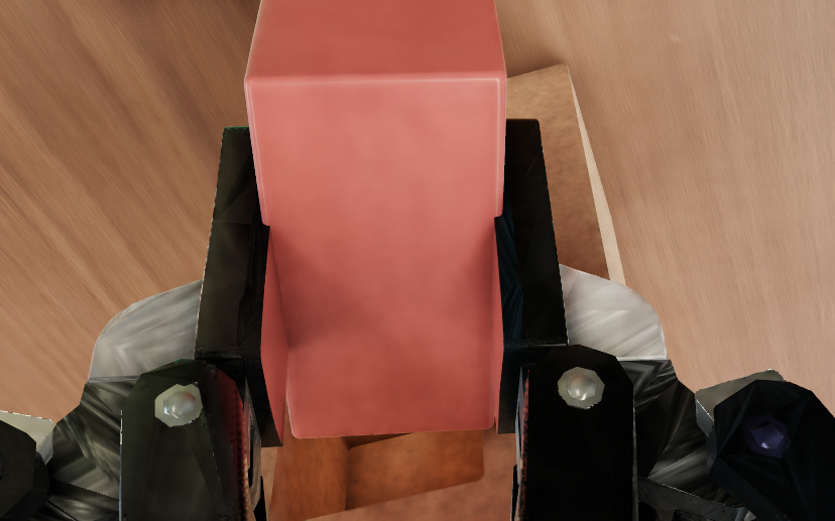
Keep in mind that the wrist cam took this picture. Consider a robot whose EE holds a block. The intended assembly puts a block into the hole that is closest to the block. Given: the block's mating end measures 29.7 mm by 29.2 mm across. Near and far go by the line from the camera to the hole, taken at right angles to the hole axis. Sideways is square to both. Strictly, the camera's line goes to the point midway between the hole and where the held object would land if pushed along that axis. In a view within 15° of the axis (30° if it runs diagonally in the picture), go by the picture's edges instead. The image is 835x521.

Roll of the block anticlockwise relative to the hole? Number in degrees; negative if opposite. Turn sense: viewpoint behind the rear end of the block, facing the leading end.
2

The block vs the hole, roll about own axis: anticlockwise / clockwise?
Anticlockwise

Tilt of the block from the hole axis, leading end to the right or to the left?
Left

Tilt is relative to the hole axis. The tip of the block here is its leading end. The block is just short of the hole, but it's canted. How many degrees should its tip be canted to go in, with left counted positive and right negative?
-17°

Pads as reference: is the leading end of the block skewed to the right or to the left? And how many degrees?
0°
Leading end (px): (394, 363)
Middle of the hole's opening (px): (378, 411)
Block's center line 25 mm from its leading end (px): (388, 237)
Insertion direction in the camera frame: [0.27, 0.72, 0.63]
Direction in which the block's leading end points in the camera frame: [-0.03, 0.80, 0.60]
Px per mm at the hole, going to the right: 6.5
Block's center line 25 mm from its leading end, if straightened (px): (333, 251)
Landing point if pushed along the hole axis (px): (410, 392)
